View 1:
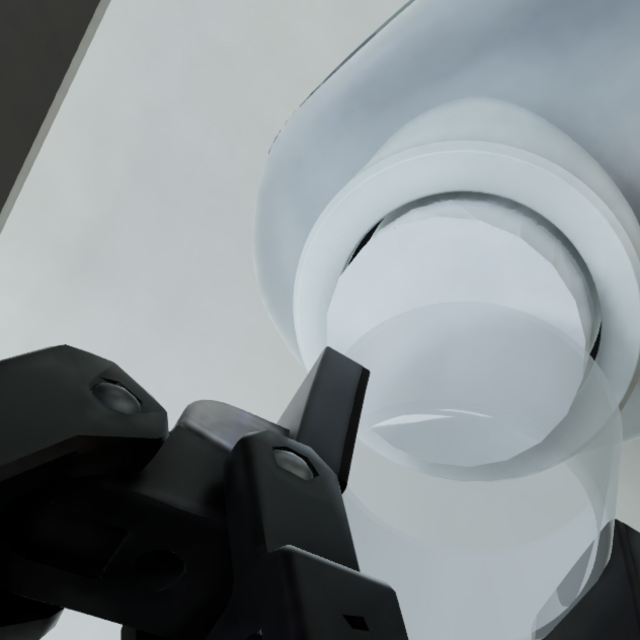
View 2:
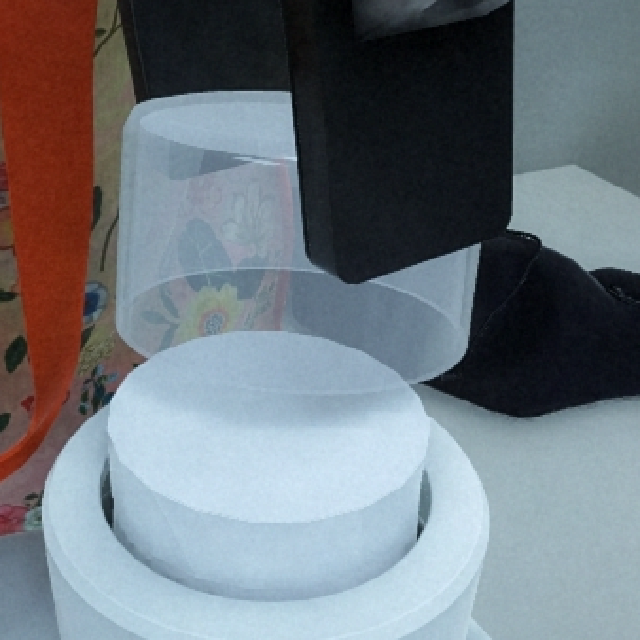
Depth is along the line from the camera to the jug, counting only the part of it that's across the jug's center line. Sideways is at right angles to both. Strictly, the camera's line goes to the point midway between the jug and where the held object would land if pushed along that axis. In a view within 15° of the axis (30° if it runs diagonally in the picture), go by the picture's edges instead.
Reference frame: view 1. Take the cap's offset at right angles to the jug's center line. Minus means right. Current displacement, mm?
-8.4 mm

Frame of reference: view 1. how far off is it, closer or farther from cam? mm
farther, 9.0 mm

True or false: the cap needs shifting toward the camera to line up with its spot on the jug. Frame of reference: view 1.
True

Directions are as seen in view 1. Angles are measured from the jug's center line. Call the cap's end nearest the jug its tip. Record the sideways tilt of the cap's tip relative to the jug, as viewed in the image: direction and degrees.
Left, 8°

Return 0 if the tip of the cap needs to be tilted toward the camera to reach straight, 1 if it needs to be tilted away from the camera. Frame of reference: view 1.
1
